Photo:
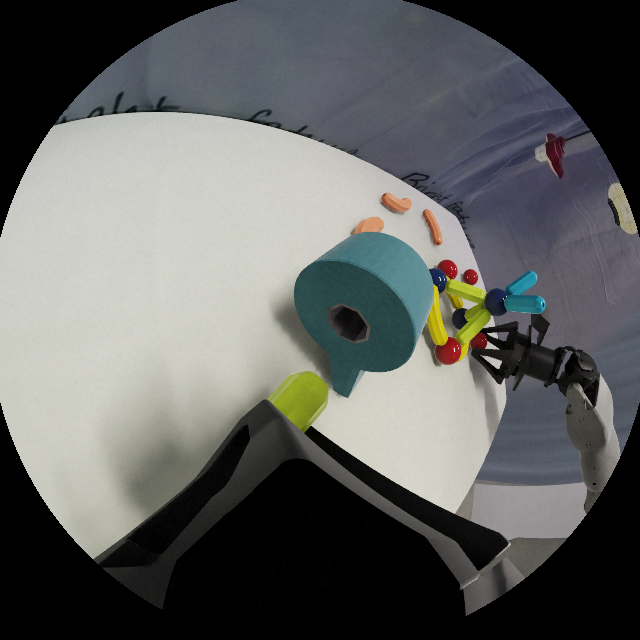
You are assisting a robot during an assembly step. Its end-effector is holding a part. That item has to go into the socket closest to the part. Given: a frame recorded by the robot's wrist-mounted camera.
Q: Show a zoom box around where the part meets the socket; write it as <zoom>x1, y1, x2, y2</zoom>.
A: <zoom>220, 260, 410, 450</zoom>
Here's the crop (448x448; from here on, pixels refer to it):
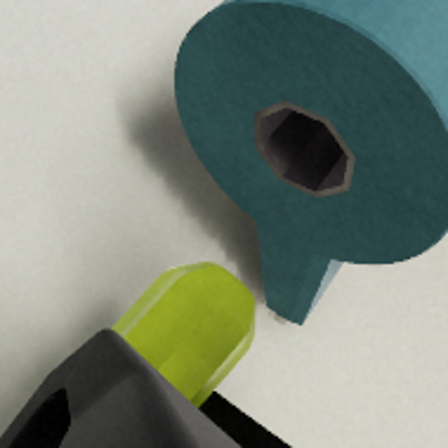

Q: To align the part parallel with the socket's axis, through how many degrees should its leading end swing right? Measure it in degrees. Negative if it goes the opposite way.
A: -2

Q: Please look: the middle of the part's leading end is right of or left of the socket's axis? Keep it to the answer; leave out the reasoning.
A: Right

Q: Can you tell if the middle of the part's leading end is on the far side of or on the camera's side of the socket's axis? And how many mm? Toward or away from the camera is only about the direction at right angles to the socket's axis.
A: Far side, 1 mm

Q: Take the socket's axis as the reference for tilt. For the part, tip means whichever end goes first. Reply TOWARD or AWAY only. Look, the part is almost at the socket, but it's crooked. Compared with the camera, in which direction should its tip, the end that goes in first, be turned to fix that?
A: AWAY

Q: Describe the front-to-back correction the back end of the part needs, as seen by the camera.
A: Leaning toward the camera
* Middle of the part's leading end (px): (232, 280)
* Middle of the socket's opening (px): (301, 151)
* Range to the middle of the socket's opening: 10.7 cm
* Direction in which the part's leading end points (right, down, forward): [0.64, -0.69, 0.35]

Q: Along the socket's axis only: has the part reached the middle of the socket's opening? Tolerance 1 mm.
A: No
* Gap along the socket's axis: 30 mm
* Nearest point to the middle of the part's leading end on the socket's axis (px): (212, 260)
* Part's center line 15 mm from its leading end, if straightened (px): (178, 346)
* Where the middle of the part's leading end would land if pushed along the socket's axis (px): (318, 170)
